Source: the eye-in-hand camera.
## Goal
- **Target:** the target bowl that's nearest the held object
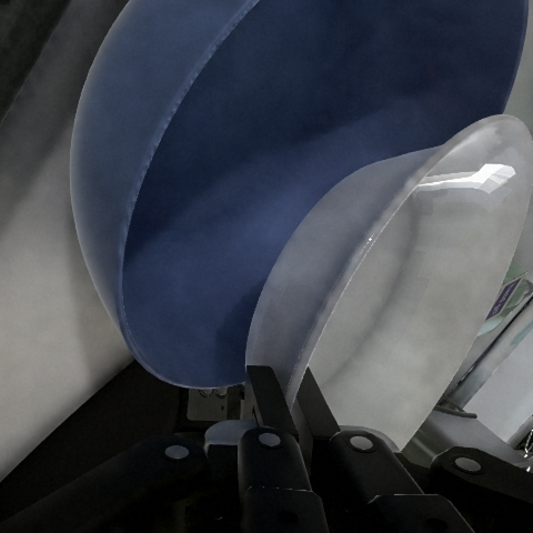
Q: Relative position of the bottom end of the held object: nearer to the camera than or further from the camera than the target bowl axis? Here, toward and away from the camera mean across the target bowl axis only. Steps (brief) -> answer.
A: Leading end at x=330, y=289, target bowl at x=340, y=190
Gap along the axis ≈ 11.7 mm
Pushed straight in, it lands at x=306, y=269
Its miss has a component of 21.5 px further from the camera
Scale that way ≈ 1.42 px/mm
Offset = 21.5 / 1.42 = 15.1 mm
Answer: Further
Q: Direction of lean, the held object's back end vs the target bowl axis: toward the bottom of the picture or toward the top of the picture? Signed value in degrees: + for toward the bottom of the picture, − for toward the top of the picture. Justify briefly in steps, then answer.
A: Leading end at x=330, y=289
30 mm back along its center line: x=410, y=331
If it were straight, that would be at x=400, y=345
The difference has a component of 17.3 px toward the top of the picture
At about 3.25 px/mm, that's 17.3 / 3.25 = 5.3 mm
Its back end leans asin(5.3 / 30) = 10° that way, so its leading end points toward the bottom of the picture
Answer: -10
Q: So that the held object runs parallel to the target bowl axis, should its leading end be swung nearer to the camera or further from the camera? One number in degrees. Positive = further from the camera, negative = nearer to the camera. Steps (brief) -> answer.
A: If it were straight, the held object would be seen about 66° from end-on
It's seen about 66° from end-on
Its back end leans 66 - 66 = 0°
Answer: 0
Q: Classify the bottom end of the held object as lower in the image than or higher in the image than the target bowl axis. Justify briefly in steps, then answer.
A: Leading end at x=330, y=289, target bowl at x=340, y=190
Gap along the axis ≈ 11.7 mm
Pushed straight in, it lands at x=306, y=269
Its miss has a component of 83.9 px toward the bottom of the picture
Scale that way ≈ 3.02 px/mm
Offset = 83.9 / 3.02 = 27.8 mm
Answer: Lower
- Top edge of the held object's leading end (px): x=394, y=173
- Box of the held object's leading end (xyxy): [243, 164, 403, 401]
